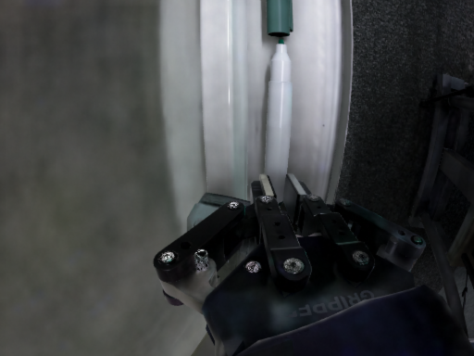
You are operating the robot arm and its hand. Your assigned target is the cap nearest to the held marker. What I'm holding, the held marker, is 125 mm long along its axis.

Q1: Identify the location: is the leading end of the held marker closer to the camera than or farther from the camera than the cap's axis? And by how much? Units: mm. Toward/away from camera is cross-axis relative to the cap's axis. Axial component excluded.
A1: Hard to tell from this view: somewhere between 11.0 mm closer and 3.0 mm farther. A closer look or another angle would help.
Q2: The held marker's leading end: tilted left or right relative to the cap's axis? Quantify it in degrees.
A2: 0.8° right
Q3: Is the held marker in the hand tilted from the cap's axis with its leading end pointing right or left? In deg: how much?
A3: 0.8° right
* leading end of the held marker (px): [281, 39]
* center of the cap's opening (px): [278, 34]
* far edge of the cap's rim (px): [278, 36]
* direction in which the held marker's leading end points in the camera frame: [0.00, -0.91, -0.41]
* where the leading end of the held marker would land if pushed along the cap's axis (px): [281, 34]
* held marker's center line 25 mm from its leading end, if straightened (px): [281, 74]
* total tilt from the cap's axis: 0.9°
